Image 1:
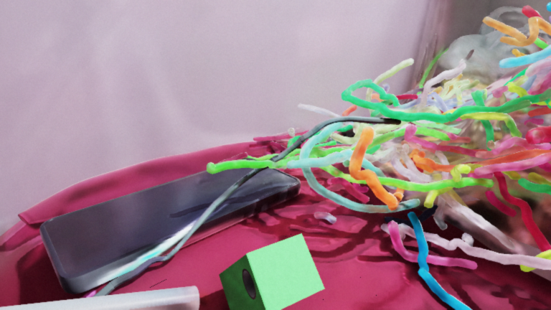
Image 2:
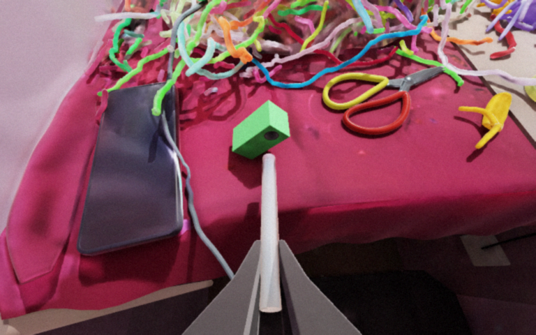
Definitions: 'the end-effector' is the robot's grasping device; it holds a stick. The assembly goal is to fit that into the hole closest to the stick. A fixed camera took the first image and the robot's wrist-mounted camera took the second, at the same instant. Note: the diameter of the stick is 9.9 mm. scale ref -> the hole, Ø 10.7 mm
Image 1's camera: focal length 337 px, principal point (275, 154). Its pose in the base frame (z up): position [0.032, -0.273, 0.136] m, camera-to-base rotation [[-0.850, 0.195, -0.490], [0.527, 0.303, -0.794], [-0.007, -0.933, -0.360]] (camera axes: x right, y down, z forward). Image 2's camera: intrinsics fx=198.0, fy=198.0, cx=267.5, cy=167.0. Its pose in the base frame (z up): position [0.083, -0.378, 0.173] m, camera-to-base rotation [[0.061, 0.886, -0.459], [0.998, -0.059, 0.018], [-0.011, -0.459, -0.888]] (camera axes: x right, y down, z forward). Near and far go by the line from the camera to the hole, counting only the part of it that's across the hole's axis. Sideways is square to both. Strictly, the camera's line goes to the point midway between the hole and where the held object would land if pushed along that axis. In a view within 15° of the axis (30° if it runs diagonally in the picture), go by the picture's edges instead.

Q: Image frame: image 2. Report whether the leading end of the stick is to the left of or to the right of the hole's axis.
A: Left

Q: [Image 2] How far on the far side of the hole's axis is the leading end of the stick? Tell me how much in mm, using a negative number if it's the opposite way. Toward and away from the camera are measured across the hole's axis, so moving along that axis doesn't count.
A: 0.0

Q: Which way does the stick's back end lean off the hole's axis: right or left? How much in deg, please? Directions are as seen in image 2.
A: Left, 1°

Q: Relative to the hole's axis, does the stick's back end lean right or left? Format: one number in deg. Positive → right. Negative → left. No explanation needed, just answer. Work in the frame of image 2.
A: -1

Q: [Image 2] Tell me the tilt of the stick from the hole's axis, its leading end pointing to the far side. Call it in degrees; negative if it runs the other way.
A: 17

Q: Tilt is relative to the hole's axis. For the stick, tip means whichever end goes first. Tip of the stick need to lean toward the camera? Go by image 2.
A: Yes
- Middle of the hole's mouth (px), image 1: (248, 283)
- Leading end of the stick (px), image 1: (194, 299)
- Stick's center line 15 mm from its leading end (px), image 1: (154, 305)
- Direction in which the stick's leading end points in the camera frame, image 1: [0.84, 0.10, 0.53]
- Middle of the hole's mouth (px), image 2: (271, 135)
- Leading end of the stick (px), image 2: (268, 158)
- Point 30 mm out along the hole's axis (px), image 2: (273, 167)
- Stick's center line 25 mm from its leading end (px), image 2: (269, 182)
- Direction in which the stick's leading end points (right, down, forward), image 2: [0.00, -0.72, 0.70]
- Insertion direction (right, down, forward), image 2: [-0.04, -0.89, 0.46]
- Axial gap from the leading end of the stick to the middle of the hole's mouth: 21.3 mm
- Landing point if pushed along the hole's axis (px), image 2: (267, 136)
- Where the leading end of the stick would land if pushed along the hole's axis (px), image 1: (245, 279)
